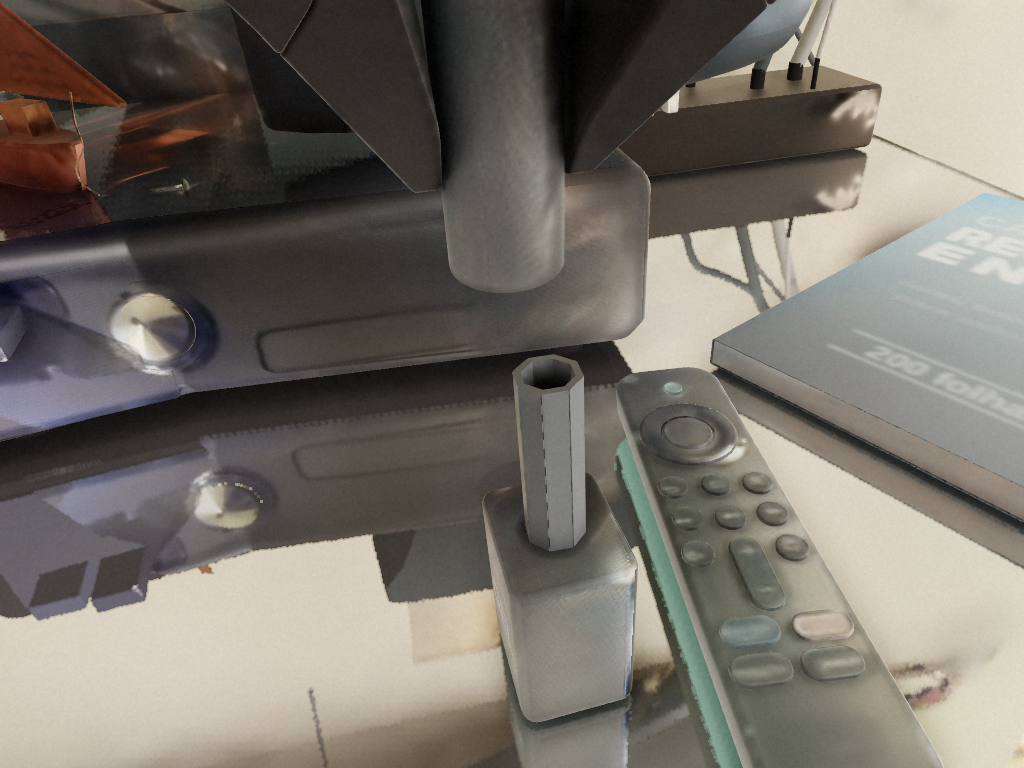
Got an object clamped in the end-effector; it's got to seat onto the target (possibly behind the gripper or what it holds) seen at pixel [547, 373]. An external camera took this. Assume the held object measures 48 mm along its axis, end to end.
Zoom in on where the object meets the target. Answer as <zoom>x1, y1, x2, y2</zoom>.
<zoom>120, 0, 750, 630</zoom>
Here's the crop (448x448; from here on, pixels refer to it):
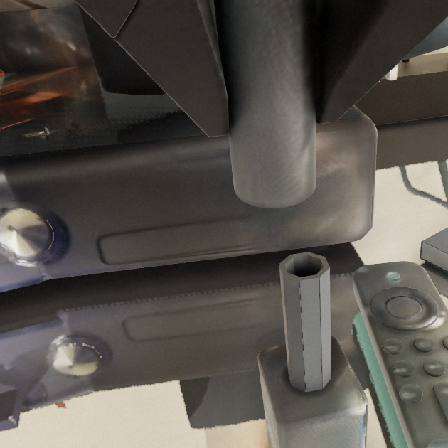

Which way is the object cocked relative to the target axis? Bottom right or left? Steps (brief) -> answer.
Bottom at [274, 184]
30 mm back along its center line: [266, 31]
If it were straight, that would be at [262, 26]
The difference has a component of 4.7 px right
At about 5.83 px/mm, that's 4.7 / 5.83 = 0.8 mm
Its top leans asin(0.8 / 30) = 2° that way, so its bottom points left
Answer: Left

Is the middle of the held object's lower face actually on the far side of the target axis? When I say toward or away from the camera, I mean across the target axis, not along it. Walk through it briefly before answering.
Bottom at [274, 184], target at [304, 265]
Gap along the axis ≈ 26.4 mm
Pushed straight on, it lands at [283, 286]
Its miss has a component of 19.0 px towards the camera
Scale that way ≈ 2.34 px/mm
Offset = 19.0 / 2.34 = 8.1 mm
Answer: No

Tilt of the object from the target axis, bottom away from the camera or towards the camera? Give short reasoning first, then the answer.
If it were straight, the object would be seen about 65° from end-on
It's seen about 58° from end-on
Its top leans 65 - 58 = 7° towards the camera, so its bottom points away from the camera
Answer: Away
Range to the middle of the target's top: 12.6 cm
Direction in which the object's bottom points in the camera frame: [0.04, 0.74, 0.67]
